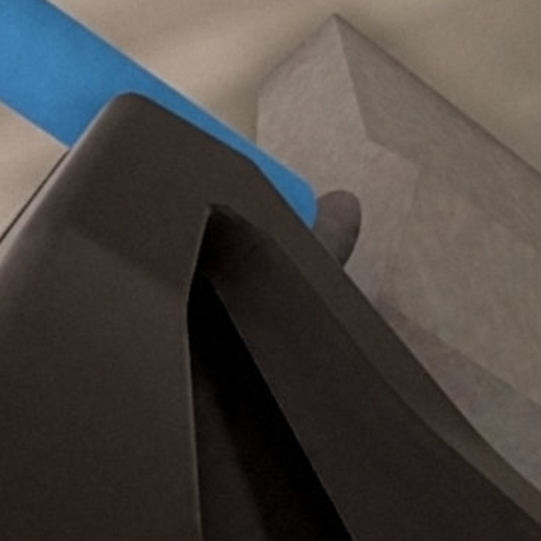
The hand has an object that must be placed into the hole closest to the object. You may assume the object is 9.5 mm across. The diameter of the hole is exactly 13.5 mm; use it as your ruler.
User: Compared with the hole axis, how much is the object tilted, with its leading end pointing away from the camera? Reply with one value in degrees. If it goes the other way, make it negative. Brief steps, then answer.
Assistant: Leading end at (285, 230)
30 mm back along its center line: (18, 47)
If it were straight, that would be at (16, 50)
The difference has a component of 0.3 px away from the camera
At about 2.71 px/mm, that's 0.3 / 2.71 = 0.1 mm
Its back end leans asin(0.1 / 30) = 0° that way
Final answer: 0
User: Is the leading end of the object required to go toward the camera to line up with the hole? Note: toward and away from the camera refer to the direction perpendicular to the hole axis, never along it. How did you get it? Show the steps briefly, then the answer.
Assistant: Leading end at (285, 230), hole at (314, 247)
Gap along the axis ≈ 8.4 mm
Pushed straight in, it lands at (350, 274)
Its miss has a component of 44.6 px toward the camera
Scale that way ≈ 5.31 px/mm
Offset = 44.6 / 5.31 = 8.4 mm
Final answer: no
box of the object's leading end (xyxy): [250, 186, 321, 276]
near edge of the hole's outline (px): (344, 267)
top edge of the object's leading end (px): (314, 187)
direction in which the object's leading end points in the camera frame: [0.73, 0.56, 0.39]
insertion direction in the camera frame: [0.73, 0.55, 0.39]
